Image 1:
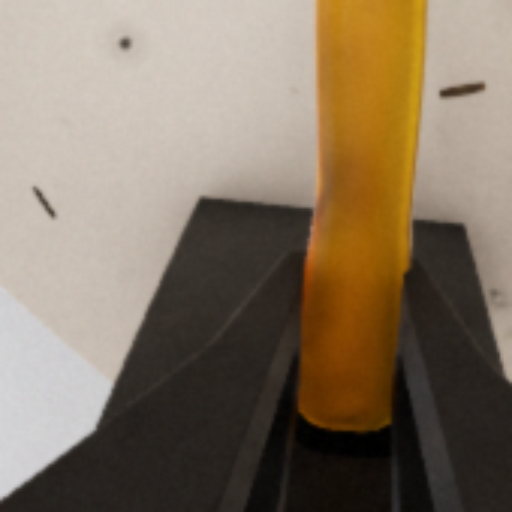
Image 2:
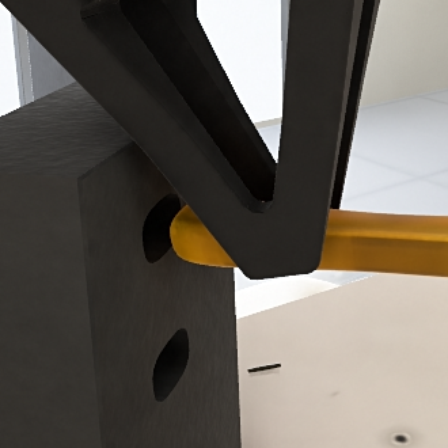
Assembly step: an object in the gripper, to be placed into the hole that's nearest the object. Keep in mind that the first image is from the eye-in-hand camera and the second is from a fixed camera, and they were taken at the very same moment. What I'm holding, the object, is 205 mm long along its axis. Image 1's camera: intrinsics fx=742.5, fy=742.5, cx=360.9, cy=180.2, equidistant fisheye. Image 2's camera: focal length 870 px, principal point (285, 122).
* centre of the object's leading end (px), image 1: (346, 420)
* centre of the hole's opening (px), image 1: (348, 432)
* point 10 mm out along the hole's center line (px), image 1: (354, 388)
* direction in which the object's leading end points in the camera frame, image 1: [-0.06, 0.92, 0.40]
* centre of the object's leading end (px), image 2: (176, 227)
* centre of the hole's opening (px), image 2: (163, 226)
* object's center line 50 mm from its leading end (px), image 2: (422, 244)
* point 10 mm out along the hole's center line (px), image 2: (208, 231)
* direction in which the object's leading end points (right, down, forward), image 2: [-0.98, -0.04, 0.21]
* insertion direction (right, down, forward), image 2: [-0.96, -0.05, 0.26]
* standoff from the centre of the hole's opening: 2.7 mm
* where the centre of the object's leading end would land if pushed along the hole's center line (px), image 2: (164, 226)
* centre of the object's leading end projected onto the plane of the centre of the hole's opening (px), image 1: (345, 431)
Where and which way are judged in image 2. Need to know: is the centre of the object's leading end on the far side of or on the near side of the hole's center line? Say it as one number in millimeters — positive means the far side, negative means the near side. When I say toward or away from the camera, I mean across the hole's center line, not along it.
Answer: 0.5
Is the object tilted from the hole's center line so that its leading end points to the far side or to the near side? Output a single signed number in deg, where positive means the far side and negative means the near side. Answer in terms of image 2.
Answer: -3
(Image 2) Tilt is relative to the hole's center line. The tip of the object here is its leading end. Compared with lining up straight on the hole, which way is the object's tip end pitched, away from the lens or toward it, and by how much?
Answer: Toward the lens, 3°
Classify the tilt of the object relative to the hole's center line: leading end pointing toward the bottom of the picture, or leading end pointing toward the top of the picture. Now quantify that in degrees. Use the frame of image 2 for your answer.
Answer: down, 1°
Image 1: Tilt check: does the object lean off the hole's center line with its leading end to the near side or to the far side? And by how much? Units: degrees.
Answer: 0°
